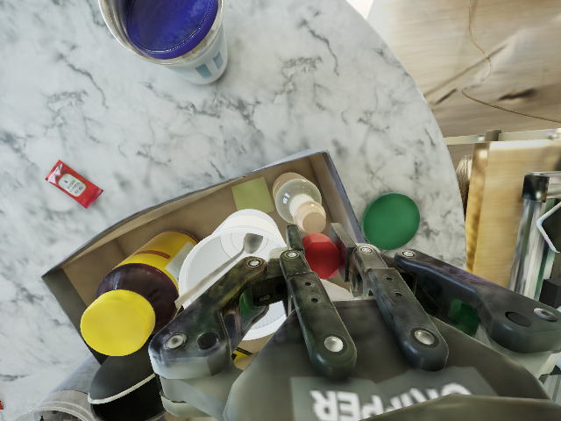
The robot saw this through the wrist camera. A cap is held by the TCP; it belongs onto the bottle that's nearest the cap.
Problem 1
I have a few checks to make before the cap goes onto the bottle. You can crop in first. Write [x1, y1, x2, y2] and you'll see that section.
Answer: [270, 200, 370, 300]
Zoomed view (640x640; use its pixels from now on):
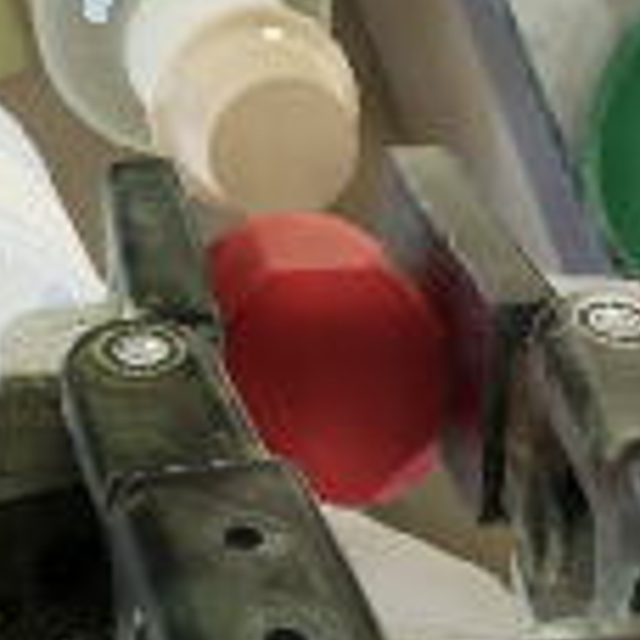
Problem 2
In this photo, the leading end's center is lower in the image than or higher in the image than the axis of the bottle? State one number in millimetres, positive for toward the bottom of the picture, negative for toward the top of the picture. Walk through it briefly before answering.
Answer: Leading end at (290, 325), bottle at (283, 150)
Gap along the axis ≈ 28.6 mm
Pushed straight on, it lands at (241, 233)
Its miss has a component of 82.4 px toward the bottom of the picture
Scale that way ≈ 8.28 px/mm
Offset = 82.4 / 8.28 = 10.0 mm
=> 10.0
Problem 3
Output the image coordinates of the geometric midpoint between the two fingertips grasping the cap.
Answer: (269, 236)
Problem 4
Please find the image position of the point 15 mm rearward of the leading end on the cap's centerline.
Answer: (322, 389)
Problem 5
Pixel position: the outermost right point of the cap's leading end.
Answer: (409, 322)
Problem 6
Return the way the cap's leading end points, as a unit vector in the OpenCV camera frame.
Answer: [-0.06, -0.23, 0.97]
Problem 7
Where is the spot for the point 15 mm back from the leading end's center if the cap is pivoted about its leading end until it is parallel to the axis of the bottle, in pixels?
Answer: (323, 387)
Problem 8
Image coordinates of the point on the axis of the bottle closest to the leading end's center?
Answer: (340, 228)
